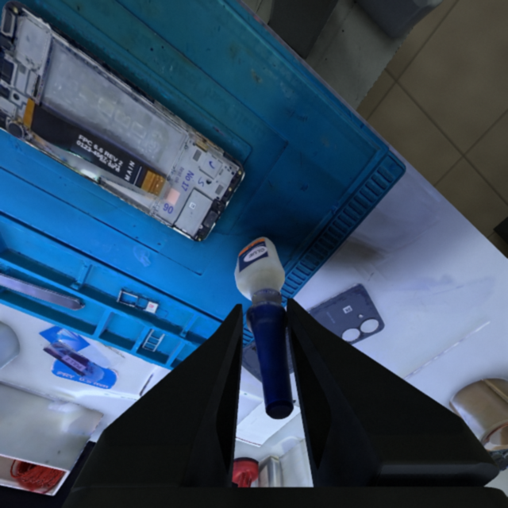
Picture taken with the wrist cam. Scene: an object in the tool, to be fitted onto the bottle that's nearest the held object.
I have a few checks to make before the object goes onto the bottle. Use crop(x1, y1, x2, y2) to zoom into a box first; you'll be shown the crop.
crop(150, 250, 360, 460)
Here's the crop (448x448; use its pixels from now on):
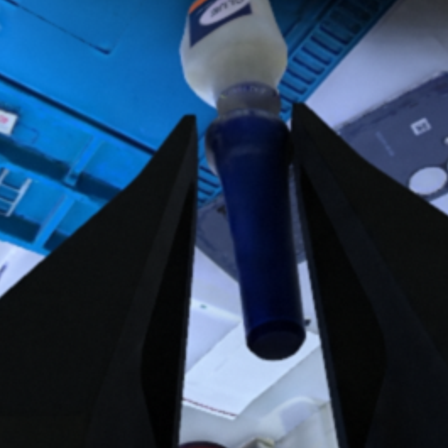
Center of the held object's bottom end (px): (247, 139)
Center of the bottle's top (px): (248, 107)
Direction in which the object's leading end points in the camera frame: [-0.05, -0.40, 0.91]
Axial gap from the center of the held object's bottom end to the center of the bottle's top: 7.2 mm
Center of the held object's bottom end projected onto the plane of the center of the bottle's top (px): (245, 121)
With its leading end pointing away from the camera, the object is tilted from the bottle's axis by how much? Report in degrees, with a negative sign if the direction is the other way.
0
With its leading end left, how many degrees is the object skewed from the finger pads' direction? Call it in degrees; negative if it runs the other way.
3
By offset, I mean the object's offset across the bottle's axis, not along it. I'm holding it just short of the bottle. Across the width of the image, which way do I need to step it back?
To the right.
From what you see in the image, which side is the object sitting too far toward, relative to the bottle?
The left
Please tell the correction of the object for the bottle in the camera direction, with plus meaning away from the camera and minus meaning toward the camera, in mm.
-4.6 mm
